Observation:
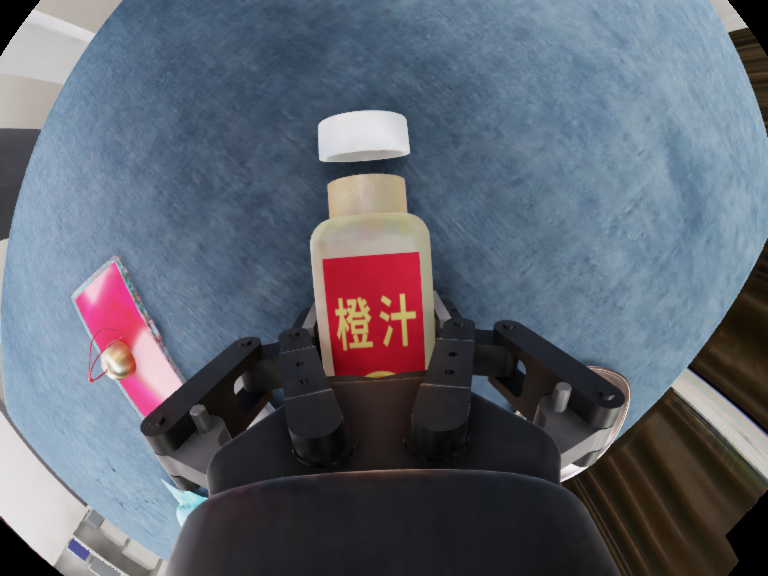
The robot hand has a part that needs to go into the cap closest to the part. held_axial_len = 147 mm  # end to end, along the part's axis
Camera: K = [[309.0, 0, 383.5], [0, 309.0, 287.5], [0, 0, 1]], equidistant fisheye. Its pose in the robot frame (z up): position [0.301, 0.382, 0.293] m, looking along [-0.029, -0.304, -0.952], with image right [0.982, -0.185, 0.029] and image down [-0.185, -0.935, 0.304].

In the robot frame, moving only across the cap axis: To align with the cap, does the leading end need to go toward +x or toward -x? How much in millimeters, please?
+x, 0.4 mm
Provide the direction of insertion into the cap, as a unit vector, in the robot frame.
[0.12, 0.99, 0.00]
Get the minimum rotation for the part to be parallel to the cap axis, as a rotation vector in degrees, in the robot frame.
[11, -1, 0]
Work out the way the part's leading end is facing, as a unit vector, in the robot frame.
[0.11, 0.98, -0.19]
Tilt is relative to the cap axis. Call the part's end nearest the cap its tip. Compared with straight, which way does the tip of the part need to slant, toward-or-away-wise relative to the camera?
Toward the camera
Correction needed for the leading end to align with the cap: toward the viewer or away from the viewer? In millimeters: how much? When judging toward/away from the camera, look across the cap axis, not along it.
Can't tell exactly from this view: probably between 11.0 mm toward and 5.0 mm away. A closer look or another angle would help.
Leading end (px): x=366, y=183
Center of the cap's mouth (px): x=364, y=156
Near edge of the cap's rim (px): x=364, y=150
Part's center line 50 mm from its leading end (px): x=374, y=292
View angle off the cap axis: 83°
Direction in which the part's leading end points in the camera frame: [-0.07, -0.99, -0.12]
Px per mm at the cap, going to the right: 2.3
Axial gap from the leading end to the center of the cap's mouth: 12.1 mm
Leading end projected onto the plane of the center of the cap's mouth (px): x=364, y=157
